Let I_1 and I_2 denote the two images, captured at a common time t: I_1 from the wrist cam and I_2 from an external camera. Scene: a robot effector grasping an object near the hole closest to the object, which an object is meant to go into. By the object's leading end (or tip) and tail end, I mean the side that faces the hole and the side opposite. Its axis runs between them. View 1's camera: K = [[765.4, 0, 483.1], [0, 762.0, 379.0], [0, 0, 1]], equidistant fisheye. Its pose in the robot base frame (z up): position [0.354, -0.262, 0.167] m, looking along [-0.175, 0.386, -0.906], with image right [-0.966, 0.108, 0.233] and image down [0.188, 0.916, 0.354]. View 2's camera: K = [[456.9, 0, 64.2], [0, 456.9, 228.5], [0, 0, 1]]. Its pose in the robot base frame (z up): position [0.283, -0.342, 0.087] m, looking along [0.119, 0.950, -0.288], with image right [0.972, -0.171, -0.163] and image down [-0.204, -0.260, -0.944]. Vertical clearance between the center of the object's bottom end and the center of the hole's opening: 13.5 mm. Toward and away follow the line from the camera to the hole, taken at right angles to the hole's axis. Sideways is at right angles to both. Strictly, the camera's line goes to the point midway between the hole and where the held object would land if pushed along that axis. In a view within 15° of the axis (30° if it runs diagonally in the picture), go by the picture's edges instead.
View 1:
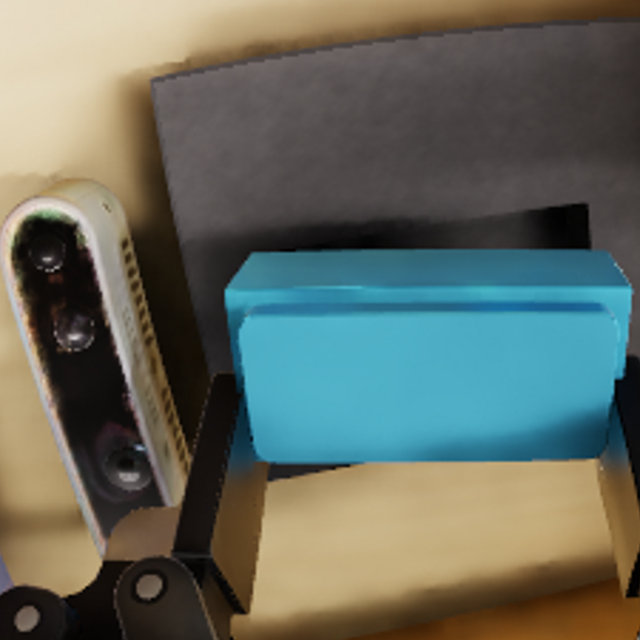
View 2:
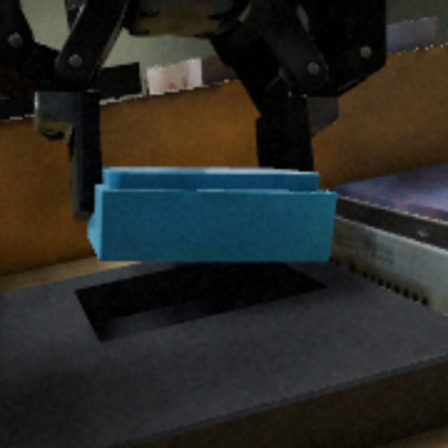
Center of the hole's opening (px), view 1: (433, 314)
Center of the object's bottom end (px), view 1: (430, 331)
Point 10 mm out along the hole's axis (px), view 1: (442, 329)
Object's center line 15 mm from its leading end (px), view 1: (428, 367)
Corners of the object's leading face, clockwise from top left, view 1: (251, 252), (608, 250), (594, 405), (268, 408)
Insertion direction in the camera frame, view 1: [-0.23, -0.35, 0.91]
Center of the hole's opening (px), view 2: (189, 289)
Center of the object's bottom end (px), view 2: (196, 248)
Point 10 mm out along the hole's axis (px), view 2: (187, 259)
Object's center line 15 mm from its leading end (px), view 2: (200, 199)
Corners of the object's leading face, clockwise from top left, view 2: (87, 237), (272, 238), (329, 262), (99, 261)
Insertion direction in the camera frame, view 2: [0.16, 0.94, 0.29]
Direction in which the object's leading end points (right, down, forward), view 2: [-0.01, 0.98, 0.19]
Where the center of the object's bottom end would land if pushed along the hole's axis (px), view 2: (200, 288)
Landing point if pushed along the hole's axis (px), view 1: (418, 311)

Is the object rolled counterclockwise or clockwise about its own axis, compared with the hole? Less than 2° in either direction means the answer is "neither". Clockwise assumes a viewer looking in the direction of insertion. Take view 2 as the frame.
Clockwise

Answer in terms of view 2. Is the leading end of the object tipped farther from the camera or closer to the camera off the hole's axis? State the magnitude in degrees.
8° closer

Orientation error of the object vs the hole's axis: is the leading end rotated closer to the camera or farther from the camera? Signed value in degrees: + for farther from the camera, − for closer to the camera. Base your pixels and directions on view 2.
-8

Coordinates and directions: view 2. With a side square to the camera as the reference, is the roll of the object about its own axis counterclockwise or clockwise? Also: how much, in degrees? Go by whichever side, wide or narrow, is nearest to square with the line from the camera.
20° counterclockwise

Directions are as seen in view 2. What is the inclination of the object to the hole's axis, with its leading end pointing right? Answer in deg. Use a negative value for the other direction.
-8

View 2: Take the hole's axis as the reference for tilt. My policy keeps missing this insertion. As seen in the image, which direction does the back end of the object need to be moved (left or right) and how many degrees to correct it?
Left, 8 degrees

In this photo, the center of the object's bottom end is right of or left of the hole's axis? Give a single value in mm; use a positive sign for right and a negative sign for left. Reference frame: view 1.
-2.3

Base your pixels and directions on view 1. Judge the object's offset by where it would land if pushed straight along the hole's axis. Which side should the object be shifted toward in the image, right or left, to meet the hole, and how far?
Right, 2.3 mm
